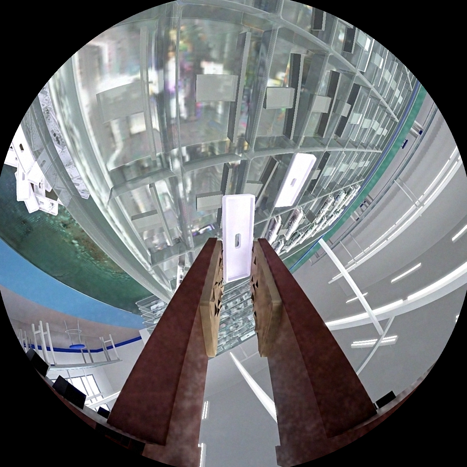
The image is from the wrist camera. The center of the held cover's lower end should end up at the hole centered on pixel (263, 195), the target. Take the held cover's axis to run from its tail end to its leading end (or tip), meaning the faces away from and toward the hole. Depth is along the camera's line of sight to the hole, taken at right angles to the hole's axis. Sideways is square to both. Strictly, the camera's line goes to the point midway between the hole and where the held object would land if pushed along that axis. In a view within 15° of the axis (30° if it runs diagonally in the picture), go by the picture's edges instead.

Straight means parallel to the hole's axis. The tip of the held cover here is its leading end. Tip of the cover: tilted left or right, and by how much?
Left by 15°

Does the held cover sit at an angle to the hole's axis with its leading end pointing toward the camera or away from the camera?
Away

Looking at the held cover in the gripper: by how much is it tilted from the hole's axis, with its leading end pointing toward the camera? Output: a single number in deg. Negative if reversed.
-29

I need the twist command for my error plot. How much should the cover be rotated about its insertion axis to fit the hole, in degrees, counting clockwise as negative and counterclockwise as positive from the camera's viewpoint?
11°
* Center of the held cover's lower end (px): (236, 239)
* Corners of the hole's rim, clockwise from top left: (252, 158), (294, 153), (268, 217), (236, 230)
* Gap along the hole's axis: 10.8 mm
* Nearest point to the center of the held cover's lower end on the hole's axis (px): (278, 212)
